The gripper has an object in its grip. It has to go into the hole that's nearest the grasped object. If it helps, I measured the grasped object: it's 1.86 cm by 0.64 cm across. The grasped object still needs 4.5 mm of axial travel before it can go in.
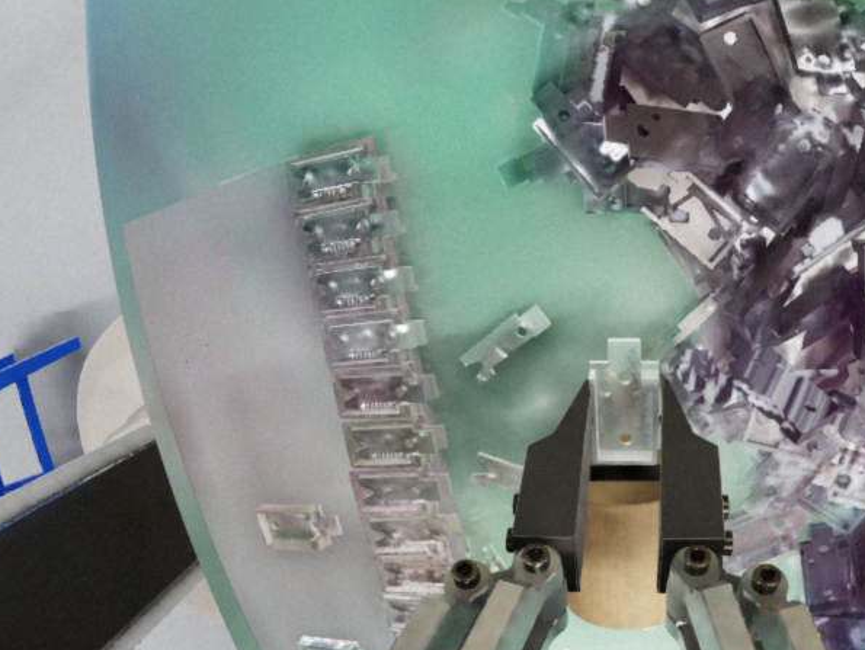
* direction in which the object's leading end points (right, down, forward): [0.09, 0.86, 0.50]
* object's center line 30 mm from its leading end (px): (624,370)
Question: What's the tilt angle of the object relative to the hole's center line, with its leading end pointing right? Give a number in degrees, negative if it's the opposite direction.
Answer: -1.0
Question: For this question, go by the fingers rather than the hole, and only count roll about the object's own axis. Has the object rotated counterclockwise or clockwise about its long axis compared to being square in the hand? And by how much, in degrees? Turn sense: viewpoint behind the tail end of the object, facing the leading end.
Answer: clockwise, 1.5°
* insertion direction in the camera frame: [0.07, 0.97, 0.23]
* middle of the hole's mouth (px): (626,472)
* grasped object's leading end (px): (625,457)
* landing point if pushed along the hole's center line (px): (625,472)
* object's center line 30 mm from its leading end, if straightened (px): (621,357)
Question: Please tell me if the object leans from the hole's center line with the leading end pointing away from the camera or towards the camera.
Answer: away
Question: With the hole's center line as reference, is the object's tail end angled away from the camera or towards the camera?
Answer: towards
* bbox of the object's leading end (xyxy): [592, 450, 657, 465]
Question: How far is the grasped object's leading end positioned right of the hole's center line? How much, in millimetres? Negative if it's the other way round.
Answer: 0
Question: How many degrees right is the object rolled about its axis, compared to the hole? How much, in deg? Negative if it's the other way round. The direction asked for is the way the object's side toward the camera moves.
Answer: -0.5
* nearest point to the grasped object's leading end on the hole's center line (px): (626,458)
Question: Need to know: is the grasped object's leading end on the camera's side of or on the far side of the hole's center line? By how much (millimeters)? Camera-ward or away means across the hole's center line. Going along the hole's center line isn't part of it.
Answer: far side, 1 mm
